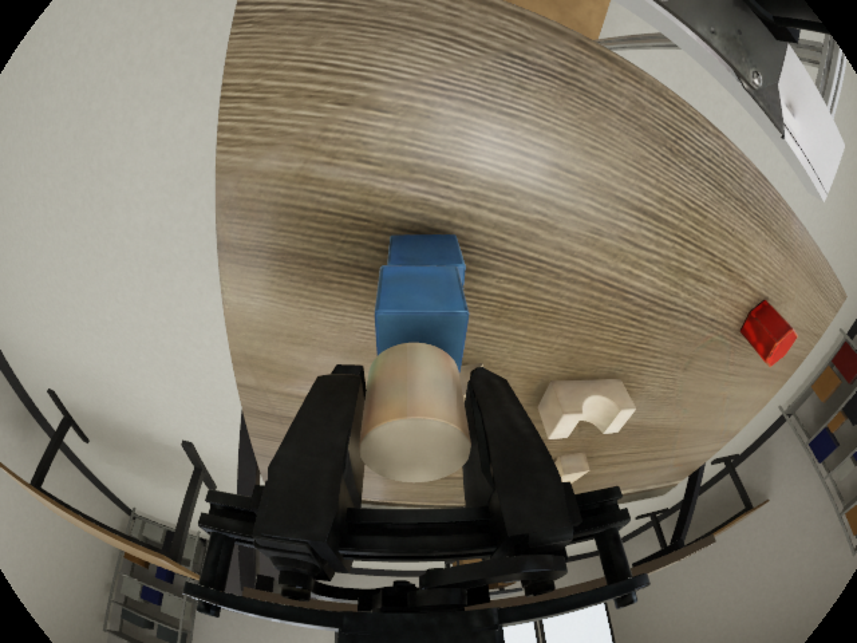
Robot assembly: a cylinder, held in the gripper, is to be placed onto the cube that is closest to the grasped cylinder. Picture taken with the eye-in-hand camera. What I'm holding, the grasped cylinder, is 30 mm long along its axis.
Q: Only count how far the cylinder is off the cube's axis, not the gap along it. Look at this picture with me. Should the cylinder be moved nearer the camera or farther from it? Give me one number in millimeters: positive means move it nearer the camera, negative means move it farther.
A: +5 mm
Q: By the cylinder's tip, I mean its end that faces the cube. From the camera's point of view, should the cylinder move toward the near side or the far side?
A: Toward the near side.
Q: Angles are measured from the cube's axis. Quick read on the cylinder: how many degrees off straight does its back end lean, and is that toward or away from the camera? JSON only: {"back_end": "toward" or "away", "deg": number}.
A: {"back_end": "toward", "deg": 6}
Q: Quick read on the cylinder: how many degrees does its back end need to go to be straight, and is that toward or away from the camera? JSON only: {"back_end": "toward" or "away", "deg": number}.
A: {"back_end": "away", "deg": 6}
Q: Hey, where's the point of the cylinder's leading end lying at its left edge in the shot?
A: (368, 379)
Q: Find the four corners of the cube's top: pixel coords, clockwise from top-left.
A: (373, 311), (471, 312), (460, 376), (377, 376)
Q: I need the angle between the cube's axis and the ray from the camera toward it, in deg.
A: 43°
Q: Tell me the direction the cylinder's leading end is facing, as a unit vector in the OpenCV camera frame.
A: [-0.04, -0.53, 0.85]
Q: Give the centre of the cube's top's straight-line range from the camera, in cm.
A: 11.2 cm
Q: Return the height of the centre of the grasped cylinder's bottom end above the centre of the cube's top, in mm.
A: 9 mm
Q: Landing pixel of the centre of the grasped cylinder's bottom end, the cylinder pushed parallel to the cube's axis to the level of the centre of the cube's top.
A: (413, 358)
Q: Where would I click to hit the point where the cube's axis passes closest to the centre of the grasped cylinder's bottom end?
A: (421, 366)
